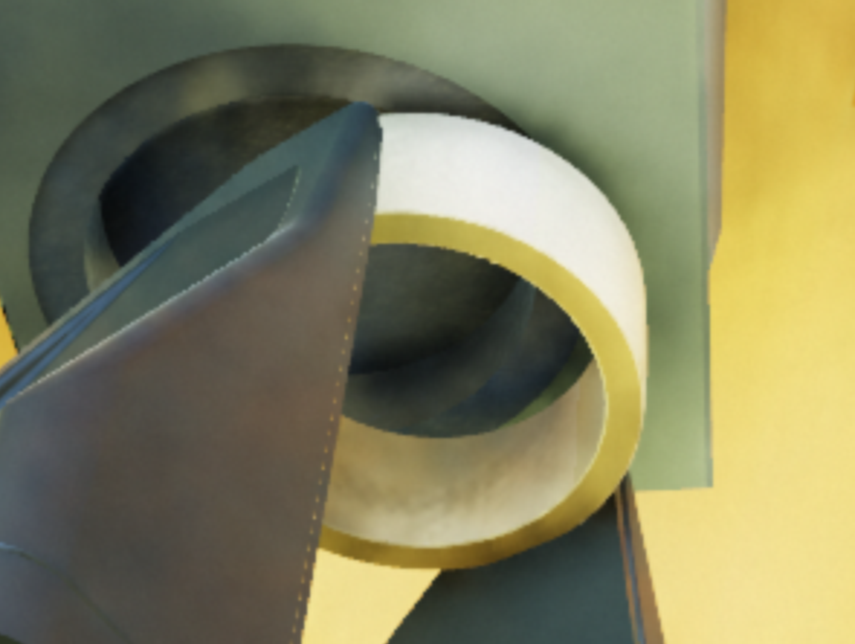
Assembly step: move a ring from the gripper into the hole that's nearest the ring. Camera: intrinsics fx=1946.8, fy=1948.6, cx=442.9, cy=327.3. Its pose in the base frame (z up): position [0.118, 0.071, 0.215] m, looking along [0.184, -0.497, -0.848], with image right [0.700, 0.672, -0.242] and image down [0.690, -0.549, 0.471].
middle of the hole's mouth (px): [310, 280]
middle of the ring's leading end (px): [426, 299]
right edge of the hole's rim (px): [534, 298]
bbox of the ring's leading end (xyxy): [211, 111, 645, 463]
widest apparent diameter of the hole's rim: 452 px
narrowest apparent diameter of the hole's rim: 340 px
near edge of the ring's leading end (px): [447, 113]
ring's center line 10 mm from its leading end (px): [416, 367]
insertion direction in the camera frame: [0.03, -0.67, 0.74]
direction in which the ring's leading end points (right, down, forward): [0.08, -0.60, 0.79]
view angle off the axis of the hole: 41.1 degrees
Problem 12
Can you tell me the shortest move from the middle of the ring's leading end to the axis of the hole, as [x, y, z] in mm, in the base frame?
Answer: [-7.4, -7.7, 2.3]
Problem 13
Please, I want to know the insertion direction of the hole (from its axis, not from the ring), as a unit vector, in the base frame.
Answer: [-0.31, 0.02, -0.95]
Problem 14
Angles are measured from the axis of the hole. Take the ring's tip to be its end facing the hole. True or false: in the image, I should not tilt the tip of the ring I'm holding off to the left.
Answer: False
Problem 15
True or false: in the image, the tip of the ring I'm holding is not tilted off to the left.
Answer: True
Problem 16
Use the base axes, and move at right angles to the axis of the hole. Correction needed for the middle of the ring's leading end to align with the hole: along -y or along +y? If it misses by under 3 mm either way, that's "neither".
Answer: -y
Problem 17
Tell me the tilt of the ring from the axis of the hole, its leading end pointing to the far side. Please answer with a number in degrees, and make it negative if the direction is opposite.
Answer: 4.5
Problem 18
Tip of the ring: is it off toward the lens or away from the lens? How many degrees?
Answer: Away from the lens, 4.5°
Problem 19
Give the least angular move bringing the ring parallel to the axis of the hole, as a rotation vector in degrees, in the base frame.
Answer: [1, 6, 0]
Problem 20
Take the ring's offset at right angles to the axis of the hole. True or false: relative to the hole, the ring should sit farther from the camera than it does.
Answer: True
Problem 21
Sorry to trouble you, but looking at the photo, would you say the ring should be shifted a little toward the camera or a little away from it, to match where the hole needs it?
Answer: away
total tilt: 5.8 degrees
